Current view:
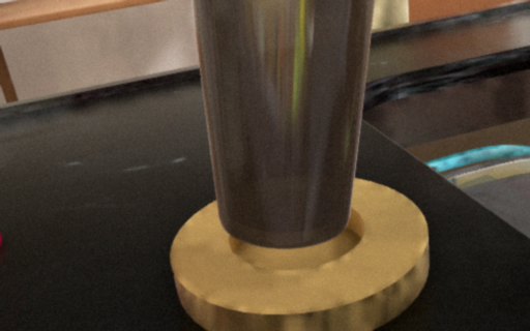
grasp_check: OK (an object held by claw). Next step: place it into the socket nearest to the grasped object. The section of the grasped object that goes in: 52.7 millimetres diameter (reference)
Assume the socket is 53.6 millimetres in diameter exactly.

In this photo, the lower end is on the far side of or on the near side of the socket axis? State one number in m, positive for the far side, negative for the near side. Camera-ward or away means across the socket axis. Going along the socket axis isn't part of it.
0.004
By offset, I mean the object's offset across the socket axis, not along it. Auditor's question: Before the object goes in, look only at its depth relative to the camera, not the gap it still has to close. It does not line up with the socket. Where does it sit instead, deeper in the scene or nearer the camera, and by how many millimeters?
Deeper in the scene, 4 mm
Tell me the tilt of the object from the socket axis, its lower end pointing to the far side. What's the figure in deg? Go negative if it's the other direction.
-1
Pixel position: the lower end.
(284, 218)
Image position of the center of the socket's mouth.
(296, 230)
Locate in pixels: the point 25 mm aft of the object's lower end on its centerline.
(283, 159)
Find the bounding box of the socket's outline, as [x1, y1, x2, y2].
[228, 198, 364, 269]
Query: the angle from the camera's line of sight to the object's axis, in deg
62
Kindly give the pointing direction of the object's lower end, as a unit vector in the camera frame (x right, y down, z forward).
[0.02, 0.92, 0.39]
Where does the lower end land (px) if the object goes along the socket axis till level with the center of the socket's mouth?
(285, 227)
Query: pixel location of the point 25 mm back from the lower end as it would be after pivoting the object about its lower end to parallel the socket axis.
(275, 161)
